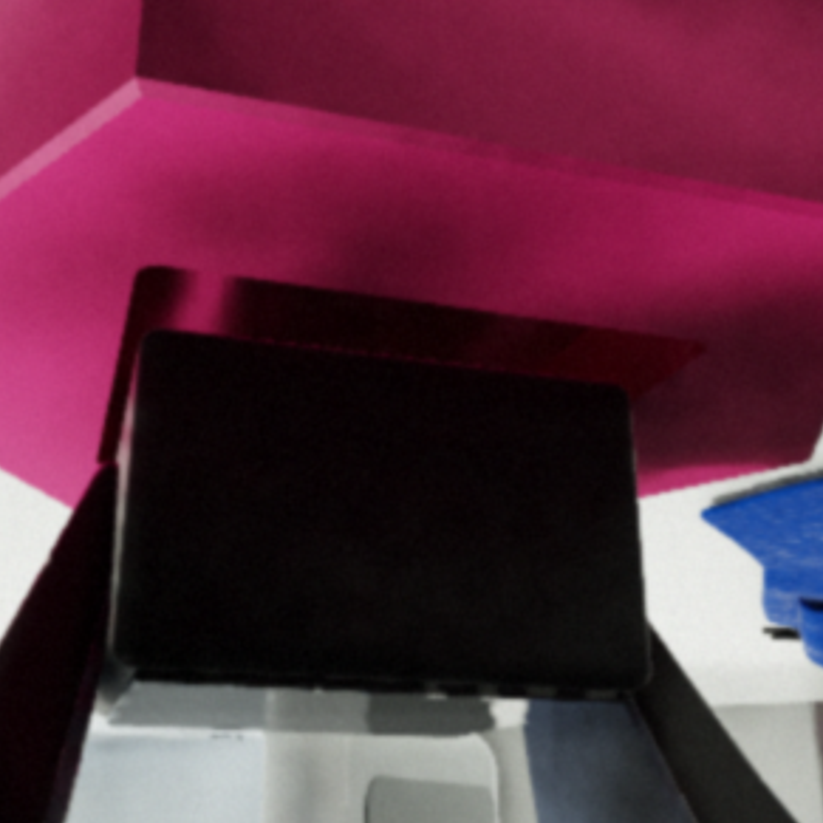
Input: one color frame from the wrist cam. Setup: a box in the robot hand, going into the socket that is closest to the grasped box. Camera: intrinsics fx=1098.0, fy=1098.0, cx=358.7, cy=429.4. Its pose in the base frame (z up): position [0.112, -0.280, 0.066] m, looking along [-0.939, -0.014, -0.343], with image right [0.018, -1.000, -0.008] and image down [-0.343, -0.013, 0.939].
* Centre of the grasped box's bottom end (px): (338, 435)
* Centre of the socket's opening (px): (359, 414)
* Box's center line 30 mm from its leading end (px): (332, 706)
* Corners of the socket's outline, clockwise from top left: (137, 261), (717, 343), (488, 502), (95, 466)
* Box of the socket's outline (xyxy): [95, 261, 717, 502]
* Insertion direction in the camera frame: [0.01, -0.94, 0.34]
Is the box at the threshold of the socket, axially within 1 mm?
Yes
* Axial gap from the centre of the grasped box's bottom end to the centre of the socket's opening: 1 mm
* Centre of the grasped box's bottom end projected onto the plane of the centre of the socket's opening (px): (338, 431)
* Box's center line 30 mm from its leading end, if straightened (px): (334, 706)
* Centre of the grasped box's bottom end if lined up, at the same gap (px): (359, 418)
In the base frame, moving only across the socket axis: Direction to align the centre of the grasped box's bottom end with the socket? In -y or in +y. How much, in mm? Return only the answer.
-y, 2 mm
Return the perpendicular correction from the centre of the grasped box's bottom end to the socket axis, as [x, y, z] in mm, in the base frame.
[5.5, -2.3, 0.0]
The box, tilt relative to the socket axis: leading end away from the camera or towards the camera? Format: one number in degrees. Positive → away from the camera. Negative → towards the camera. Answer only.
-0.2
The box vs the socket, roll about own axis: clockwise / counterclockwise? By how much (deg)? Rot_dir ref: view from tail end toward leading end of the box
Counterclockwise, 1.2 degrees
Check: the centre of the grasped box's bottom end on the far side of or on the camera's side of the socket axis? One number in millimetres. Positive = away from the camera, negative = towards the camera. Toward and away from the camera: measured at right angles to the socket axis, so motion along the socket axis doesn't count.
+6
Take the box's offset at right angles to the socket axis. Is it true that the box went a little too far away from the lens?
Yes
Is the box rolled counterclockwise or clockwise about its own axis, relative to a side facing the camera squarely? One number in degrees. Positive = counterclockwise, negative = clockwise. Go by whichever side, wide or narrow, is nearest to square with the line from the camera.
-13.6
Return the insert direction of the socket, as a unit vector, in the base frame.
[0.00, 0.00, -1.00]
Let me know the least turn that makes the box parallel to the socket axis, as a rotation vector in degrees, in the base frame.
[0, 0, 0]
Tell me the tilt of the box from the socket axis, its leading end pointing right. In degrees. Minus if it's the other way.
+0.3
